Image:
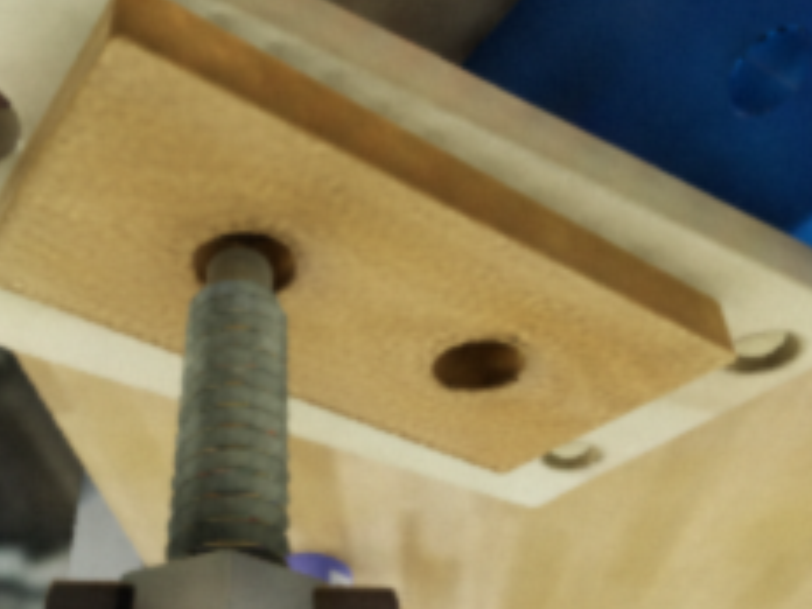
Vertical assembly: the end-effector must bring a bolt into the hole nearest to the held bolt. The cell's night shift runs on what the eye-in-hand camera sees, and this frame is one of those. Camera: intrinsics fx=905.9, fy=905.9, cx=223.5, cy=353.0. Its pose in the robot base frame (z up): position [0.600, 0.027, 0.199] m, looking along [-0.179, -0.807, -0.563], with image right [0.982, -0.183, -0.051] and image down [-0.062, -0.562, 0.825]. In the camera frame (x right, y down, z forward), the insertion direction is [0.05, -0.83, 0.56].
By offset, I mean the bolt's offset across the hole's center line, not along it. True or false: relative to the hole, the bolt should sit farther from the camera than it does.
True
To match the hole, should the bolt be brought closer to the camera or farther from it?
Farther
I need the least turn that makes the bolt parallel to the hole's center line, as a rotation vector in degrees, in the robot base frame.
[7, -2, 0]
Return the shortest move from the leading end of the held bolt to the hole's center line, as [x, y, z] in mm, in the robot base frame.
[0.2, -1.9, 0.0]
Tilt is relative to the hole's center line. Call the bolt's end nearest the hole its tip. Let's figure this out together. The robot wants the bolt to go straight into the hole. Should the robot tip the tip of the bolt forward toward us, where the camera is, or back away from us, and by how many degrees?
Forward toward us, 7 degrees.
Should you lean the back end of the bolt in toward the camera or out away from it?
away
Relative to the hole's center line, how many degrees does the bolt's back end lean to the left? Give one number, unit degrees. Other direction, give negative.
0
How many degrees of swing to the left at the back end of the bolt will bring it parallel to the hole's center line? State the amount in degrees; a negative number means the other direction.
0
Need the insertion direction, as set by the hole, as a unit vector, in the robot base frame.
[0.00, 0.00, -1.00]
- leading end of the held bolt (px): [239, 268]
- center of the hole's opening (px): [244, 269]
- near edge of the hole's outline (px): [246, 233]
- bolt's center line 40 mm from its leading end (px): [225, 592]
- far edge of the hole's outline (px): [243, 301]
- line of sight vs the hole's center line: 50 degrees
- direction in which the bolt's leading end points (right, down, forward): [0.04, -0.75, 0.66]
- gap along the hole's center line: 1.5 mm
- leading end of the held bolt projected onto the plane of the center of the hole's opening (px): [240, 258]
